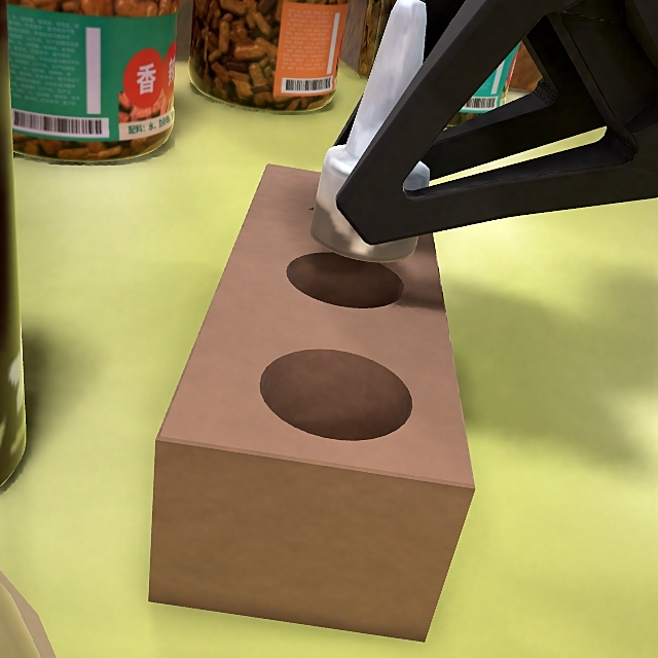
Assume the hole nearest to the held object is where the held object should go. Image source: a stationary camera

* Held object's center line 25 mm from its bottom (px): (382, 146)
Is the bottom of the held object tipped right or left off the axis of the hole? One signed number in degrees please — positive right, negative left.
-1
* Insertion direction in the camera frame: [-0.15, 0.85, 0.50]
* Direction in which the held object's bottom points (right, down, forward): [-0.17, 0.86, 0.49]
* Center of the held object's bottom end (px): (362, 239)
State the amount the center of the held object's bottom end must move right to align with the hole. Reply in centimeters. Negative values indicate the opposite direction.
-0.2
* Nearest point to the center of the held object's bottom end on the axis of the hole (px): (352, 238)
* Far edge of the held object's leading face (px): (365, 221)
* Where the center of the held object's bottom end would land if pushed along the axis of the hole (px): (354, 279)
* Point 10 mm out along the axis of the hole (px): (351, 244)
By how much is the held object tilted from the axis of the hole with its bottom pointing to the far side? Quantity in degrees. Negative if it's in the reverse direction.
-1
